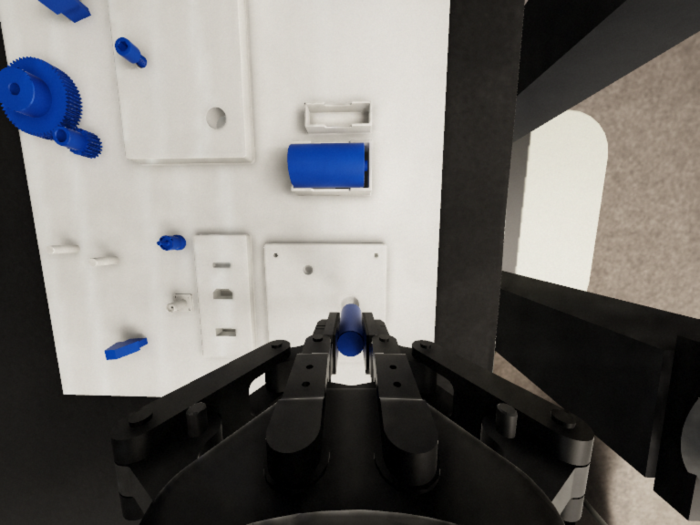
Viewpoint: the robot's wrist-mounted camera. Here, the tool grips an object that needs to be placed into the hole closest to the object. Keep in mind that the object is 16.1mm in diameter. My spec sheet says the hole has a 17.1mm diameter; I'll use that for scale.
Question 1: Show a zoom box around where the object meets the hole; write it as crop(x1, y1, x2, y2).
crop(300, 260, 400, 360)
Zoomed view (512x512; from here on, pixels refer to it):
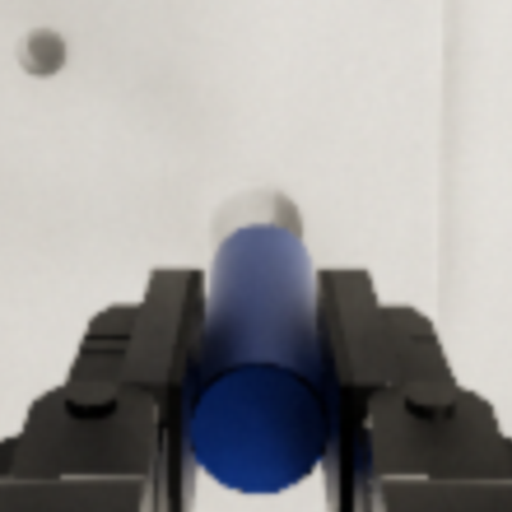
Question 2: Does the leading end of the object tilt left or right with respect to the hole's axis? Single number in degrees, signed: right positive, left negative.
-1
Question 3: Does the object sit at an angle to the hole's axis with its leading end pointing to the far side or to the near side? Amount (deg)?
near side, 1°
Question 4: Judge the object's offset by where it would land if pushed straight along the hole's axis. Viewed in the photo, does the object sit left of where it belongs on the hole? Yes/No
No
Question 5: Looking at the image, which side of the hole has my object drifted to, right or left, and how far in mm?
Right, 2.1 mm
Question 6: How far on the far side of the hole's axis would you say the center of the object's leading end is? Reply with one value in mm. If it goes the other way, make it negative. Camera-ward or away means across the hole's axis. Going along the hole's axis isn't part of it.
-1.9
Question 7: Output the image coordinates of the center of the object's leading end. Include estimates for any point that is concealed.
(262, 272)
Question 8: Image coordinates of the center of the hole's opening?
(254, 230)
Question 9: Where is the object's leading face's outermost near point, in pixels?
(267, 223)
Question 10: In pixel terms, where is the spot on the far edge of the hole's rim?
(249, 276)
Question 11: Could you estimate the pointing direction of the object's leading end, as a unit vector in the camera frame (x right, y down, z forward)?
[0.01, -0.14, 0.99]
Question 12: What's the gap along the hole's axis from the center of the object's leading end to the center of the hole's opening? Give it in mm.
Hard to tell at this size: probably 16 to 38 mm. A closer look would settle it.
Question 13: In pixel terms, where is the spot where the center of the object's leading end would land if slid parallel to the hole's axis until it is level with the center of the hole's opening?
(266, 221)
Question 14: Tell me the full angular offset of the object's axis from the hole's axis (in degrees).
2°
